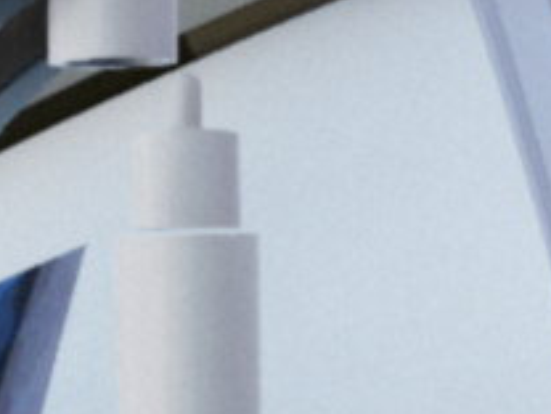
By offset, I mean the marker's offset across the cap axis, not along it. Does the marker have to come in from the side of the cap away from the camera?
No
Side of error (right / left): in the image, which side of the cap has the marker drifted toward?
Right
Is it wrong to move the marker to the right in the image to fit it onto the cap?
Yes
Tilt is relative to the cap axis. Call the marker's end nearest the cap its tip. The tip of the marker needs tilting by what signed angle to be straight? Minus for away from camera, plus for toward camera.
+8°
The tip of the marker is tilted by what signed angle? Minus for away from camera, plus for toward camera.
-8°
